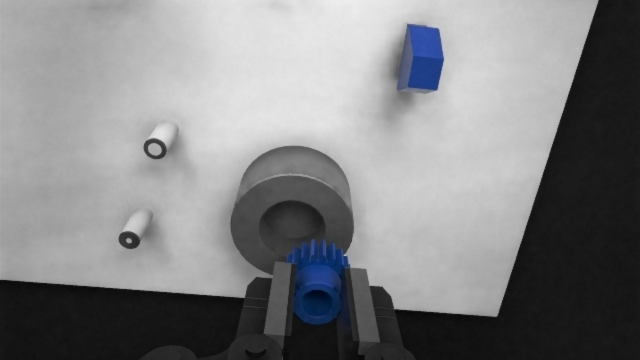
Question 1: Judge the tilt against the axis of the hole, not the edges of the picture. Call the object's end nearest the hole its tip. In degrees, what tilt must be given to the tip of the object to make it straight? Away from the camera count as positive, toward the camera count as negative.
-6°

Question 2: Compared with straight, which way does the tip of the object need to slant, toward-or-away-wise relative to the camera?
Toward the camera

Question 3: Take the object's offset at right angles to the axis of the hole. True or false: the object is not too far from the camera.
False

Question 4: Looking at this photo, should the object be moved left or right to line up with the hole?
It should be moved left.
